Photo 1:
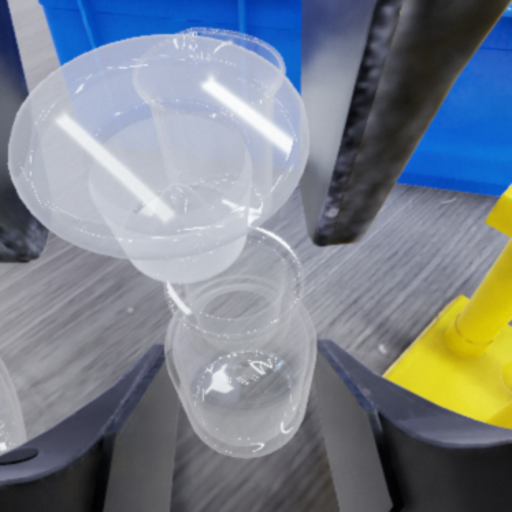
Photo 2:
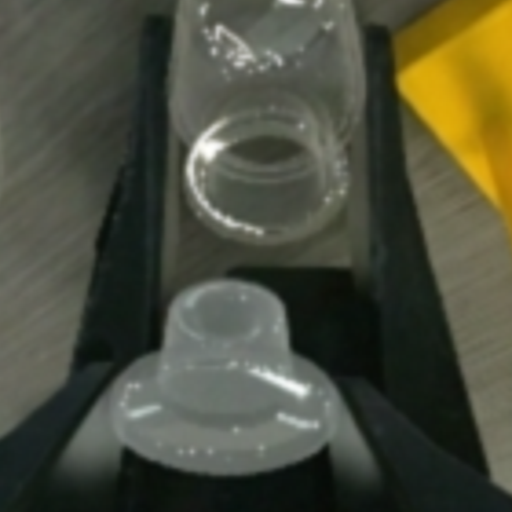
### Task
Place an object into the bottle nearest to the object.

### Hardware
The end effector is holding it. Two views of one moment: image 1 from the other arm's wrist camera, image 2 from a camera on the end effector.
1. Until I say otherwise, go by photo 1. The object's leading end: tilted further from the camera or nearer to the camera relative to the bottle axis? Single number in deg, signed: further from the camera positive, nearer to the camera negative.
+5
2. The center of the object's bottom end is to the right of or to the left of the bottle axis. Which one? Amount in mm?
left, 8 mm
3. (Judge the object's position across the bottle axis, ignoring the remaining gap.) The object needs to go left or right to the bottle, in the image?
Right
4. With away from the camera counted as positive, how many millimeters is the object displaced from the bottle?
-9 mm
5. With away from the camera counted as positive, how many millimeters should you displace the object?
9 mm
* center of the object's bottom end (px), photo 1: (185, 230)
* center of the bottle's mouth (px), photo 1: (233, 274)
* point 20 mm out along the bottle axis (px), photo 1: (227, 212)
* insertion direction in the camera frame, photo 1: [0.02, 0.53, 0.85]
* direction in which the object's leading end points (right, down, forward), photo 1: [0.00, 0.46, 0.89]
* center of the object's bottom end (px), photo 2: (227, 315)
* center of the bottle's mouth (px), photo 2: (266, 186)
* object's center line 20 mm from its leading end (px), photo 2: (224, 411)
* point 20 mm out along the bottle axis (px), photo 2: (266, 256)
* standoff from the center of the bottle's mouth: 26 mm
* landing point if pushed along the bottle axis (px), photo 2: (230, 222)
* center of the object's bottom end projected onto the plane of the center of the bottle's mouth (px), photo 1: (203, 311)
